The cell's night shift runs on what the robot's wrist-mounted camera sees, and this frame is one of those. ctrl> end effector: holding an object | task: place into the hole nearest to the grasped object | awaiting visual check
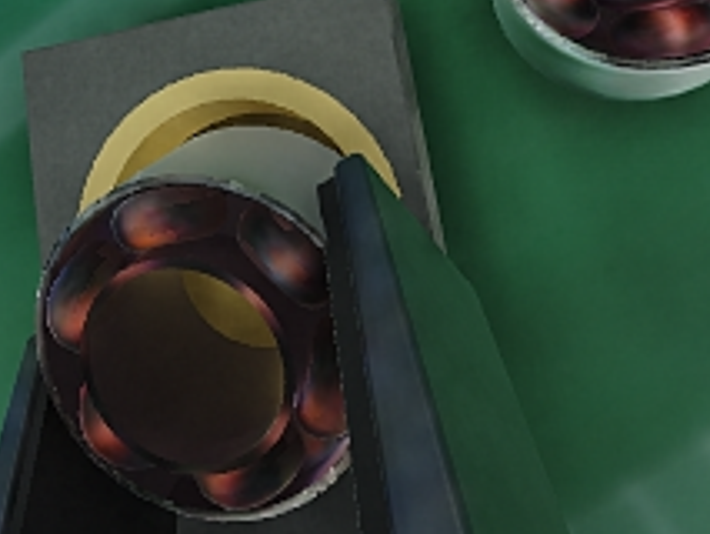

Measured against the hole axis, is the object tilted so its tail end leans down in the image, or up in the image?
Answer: down
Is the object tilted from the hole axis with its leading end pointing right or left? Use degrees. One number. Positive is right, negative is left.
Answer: 1
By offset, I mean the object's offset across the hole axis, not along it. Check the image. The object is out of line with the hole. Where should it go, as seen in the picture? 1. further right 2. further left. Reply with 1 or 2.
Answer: 2
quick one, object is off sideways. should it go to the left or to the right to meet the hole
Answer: to the left
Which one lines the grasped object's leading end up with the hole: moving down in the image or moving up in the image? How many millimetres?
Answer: up, 4.7 mm
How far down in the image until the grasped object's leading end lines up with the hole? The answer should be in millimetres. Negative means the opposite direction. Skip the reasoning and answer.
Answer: -4.7
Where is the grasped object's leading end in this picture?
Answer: (259, 267)
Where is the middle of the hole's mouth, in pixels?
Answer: (232, 237)
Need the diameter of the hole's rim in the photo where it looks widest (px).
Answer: 285 px
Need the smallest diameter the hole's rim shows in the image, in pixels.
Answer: 268 px
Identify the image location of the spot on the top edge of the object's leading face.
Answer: (245, 124)
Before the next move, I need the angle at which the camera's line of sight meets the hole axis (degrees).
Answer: 16 degrees
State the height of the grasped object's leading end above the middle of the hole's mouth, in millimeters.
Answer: 7.1 mm
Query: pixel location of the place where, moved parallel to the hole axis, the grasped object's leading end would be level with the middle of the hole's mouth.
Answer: (270, 266)
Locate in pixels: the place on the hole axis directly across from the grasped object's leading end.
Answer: (220, 236)
